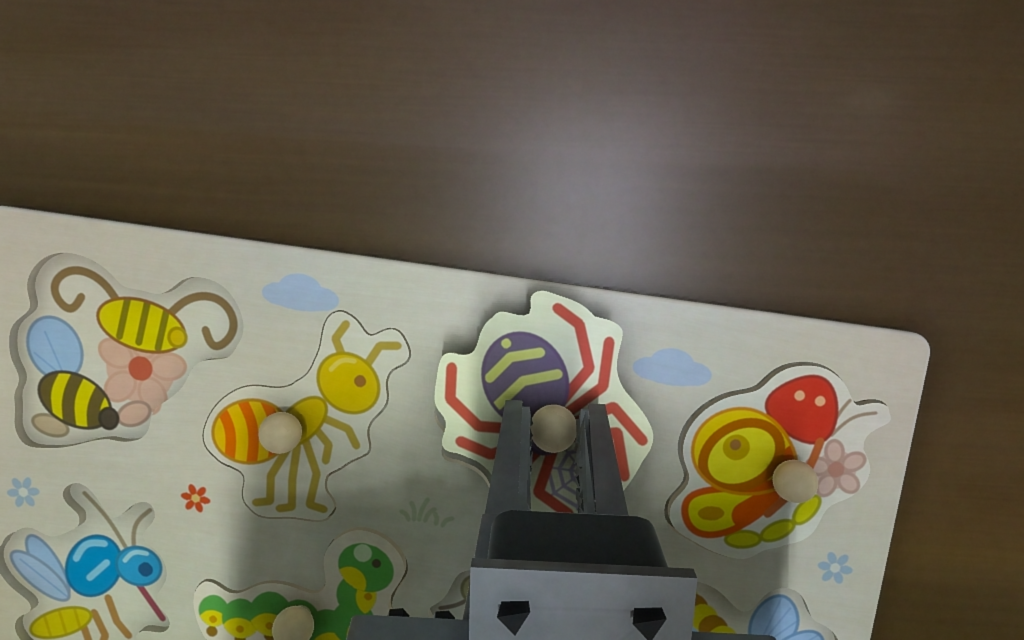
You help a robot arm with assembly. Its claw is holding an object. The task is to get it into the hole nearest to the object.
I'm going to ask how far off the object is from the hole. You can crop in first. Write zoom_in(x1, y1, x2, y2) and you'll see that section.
zoom_in(340, 130, 800, 590)
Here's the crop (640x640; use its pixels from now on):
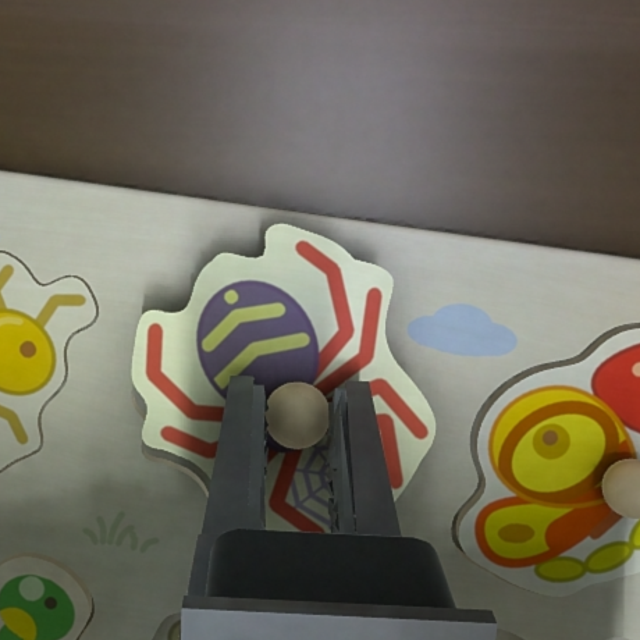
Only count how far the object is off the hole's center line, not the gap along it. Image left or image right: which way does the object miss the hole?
Image right
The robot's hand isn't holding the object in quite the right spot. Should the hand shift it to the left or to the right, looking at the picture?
It should shift it to the left.
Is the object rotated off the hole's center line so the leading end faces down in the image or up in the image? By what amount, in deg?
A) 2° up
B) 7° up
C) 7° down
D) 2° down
C
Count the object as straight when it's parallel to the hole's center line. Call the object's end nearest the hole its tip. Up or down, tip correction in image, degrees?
Up 7°
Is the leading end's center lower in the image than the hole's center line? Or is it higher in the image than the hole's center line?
higher
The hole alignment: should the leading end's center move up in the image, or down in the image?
down
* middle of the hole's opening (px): [271, 411]
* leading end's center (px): [286, 387]
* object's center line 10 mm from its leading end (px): [288, 394]
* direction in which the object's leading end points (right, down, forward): [0.01, 0.01, 1.00]
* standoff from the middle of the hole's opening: 19.9 mm
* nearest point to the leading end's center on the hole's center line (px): [271, 437]
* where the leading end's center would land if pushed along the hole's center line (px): [285, 365]
